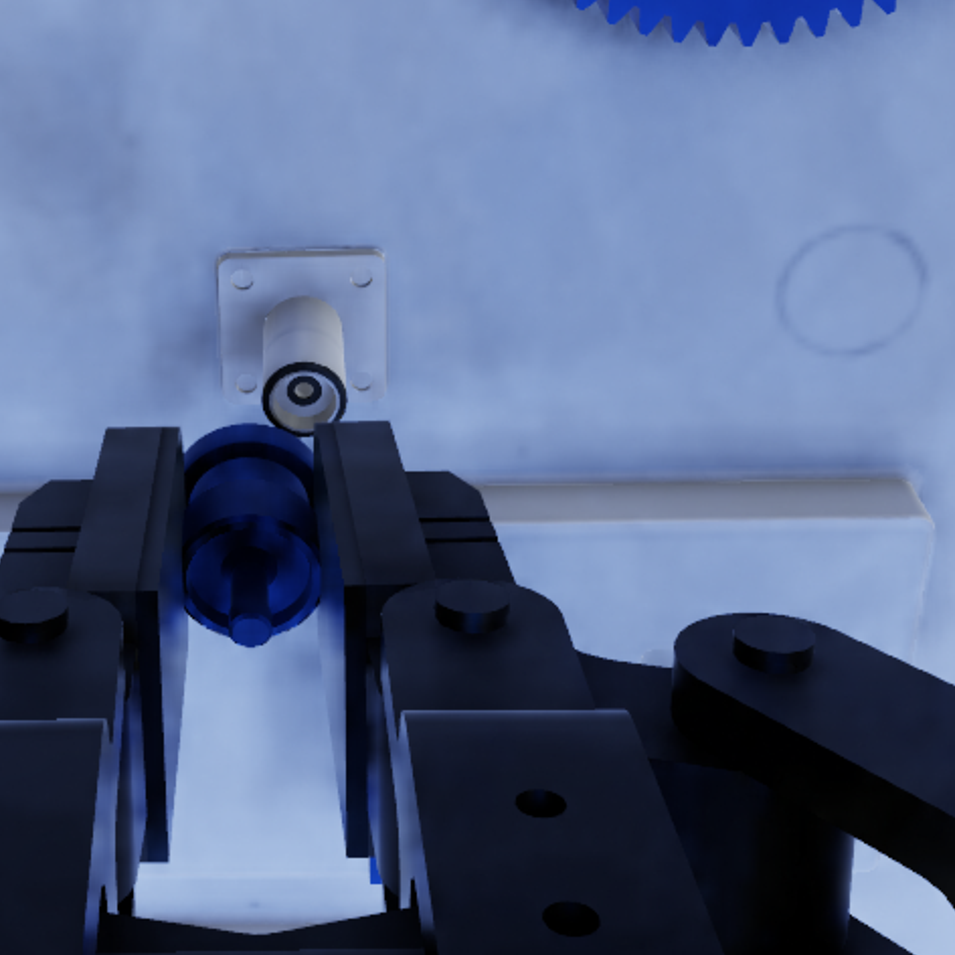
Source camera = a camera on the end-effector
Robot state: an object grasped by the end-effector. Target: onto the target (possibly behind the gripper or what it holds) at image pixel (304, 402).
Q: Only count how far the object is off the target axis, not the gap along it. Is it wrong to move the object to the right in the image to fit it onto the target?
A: No
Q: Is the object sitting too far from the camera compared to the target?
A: Yes
